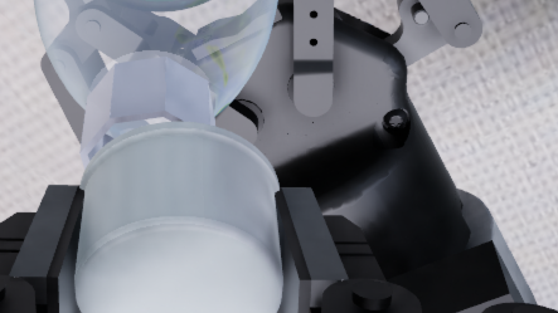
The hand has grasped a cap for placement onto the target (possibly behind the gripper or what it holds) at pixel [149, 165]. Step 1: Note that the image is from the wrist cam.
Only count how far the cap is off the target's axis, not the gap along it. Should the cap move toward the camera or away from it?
away

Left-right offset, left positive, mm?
-6 mm

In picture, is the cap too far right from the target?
Yes
